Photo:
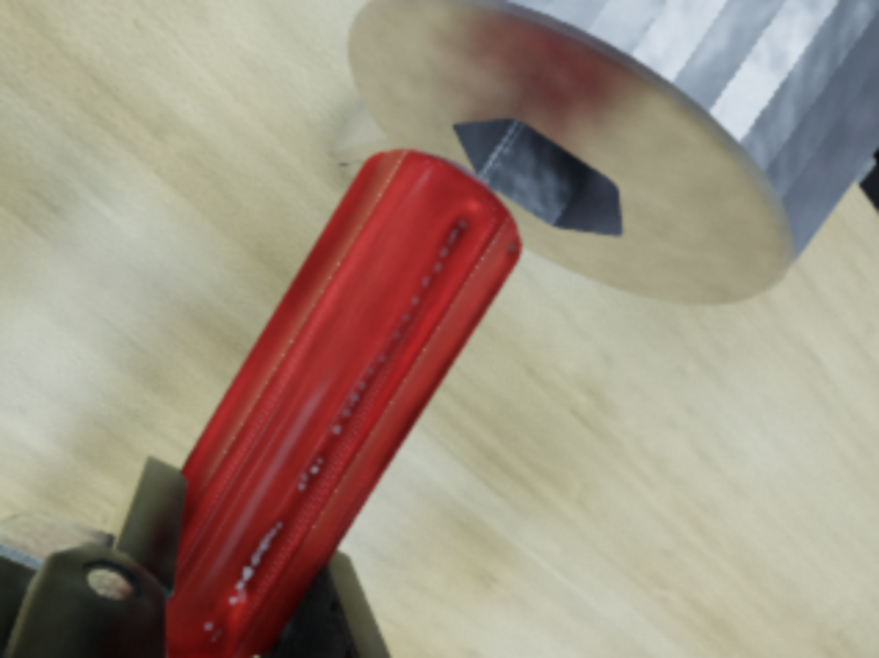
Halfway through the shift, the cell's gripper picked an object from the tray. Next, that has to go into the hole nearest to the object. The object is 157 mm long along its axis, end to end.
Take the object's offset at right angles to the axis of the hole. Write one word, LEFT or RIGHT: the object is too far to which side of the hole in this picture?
LEFT

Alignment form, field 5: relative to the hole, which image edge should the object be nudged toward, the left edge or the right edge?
Right edge

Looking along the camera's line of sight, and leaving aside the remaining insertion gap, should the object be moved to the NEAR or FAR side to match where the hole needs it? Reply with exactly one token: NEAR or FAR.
NEAR

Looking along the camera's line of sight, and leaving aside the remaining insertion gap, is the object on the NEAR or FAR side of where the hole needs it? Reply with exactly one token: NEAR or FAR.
FAR
